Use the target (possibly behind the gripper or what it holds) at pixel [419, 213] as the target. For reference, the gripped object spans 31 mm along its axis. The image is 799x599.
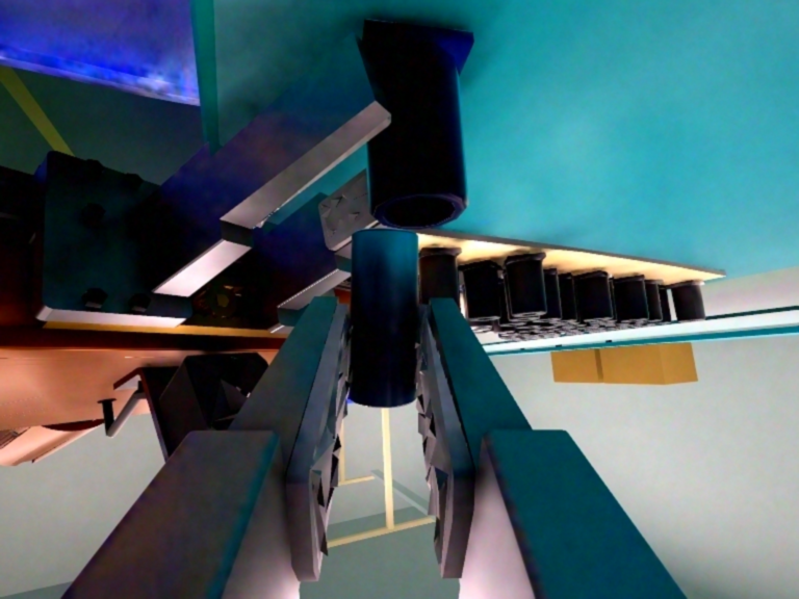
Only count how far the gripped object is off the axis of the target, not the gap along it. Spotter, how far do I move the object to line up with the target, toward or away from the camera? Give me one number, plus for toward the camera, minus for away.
-2.0 mm
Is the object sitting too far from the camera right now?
No
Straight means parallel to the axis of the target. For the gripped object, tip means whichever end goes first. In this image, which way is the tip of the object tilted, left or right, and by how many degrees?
Right, 4 degrees
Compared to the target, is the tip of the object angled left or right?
Right.
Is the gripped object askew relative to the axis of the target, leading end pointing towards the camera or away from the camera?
Towards
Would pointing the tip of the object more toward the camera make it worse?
Yes
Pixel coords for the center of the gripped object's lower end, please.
x=385, y=233
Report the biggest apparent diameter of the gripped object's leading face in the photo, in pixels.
67 px
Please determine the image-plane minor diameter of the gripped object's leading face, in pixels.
12 px
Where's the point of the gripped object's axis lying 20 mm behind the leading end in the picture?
x=383, y=340
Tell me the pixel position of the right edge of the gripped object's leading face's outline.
x=418, y=234
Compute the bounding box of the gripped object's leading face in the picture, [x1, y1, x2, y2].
[351, 227, 418, 239]
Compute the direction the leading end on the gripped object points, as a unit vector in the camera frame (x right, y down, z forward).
[0.01, -1.00, 0.00]
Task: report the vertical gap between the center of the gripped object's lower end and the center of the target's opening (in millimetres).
4.5 mm
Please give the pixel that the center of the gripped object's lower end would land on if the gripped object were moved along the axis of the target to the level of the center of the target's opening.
x=384, y=211
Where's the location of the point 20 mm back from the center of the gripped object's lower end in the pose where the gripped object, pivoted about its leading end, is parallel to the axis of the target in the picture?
x=390, y=340
